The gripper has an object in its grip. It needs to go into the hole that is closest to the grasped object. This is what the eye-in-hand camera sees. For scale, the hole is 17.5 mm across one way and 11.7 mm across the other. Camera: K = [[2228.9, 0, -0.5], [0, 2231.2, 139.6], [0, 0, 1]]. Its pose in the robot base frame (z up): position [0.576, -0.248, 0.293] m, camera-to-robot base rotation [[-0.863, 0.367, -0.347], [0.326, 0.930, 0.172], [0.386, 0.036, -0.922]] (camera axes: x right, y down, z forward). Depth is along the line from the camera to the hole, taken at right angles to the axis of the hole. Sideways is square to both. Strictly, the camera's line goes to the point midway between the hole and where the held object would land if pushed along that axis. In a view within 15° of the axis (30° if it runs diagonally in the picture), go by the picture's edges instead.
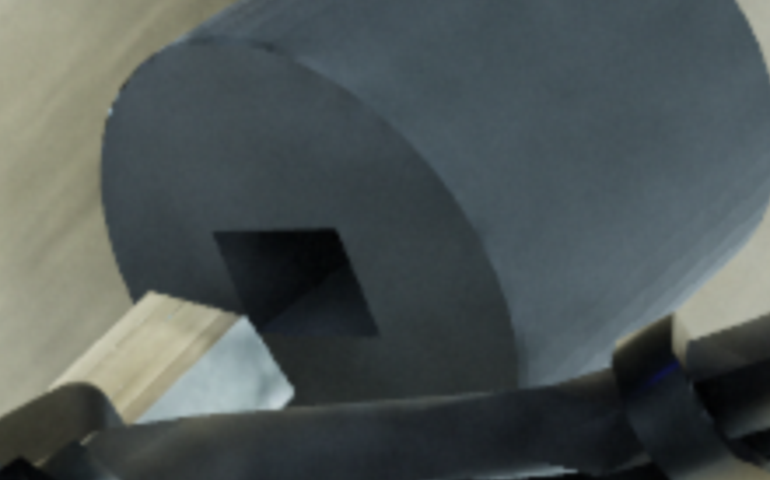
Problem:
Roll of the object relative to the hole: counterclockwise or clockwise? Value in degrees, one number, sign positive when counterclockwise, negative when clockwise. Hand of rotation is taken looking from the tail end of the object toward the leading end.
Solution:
-3

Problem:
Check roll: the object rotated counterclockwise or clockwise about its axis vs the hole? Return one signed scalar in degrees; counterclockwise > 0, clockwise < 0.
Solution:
-3

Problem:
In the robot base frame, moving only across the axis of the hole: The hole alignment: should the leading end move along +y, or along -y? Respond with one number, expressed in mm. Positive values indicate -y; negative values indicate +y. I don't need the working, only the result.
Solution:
1.5

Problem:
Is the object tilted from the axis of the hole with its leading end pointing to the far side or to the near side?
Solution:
near side

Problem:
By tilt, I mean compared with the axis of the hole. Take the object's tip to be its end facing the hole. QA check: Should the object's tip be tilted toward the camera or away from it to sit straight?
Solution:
The tip should be tilted 13° away from the camera.

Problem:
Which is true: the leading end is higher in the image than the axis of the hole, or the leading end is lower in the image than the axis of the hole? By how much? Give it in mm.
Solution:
0.1 mm lower

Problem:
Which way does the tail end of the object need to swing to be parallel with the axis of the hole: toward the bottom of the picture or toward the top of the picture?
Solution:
up

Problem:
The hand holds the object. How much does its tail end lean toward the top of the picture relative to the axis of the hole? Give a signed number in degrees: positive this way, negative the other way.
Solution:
-7

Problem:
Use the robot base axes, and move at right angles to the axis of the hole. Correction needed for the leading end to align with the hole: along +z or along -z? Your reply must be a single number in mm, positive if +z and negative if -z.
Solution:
3.0

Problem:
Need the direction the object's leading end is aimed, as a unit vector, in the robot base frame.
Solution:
[-0.95, -0.29, -0.09]

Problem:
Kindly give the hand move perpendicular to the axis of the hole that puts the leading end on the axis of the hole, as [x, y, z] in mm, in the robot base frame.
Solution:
[-0.7, -1.5, 3.0]

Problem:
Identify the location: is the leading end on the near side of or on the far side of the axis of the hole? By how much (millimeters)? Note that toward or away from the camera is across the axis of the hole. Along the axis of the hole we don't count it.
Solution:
3.4 mm to the far side

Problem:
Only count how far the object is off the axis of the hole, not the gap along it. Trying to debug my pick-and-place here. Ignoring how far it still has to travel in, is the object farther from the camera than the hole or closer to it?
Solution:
Farther

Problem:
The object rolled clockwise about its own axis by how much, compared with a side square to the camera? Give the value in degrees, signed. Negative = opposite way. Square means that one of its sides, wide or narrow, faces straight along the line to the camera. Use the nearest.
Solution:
32

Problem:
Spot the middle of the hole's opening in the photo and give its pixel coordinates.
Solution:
(294, 283)

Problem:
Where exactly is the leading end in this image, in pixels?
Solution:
(223, 339)

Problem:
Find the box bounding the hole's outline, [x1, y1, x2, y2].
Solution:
[211, 228, 381, 338]

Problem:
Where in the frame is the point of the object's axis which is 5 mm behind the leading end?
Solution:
(188, 373)

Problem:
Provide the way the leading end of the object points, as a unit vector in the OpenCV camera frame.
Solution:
[0.70, -0.62, 0.36]

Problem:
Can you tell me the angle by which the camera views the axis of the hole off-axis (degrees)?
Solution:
52

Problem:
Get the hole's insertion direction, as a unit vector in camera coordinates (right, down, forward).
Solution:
[0.70, -0.45, 0.56]

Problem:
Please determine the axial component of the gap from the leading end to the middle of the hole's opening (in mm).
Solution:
8.3

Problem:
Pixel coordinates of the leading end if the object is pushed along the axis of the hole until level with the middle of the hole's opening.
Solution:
(278, 297)

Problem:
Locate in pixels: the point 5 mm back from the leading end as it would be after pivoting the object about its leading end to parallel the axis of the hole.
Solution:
(189, 365)
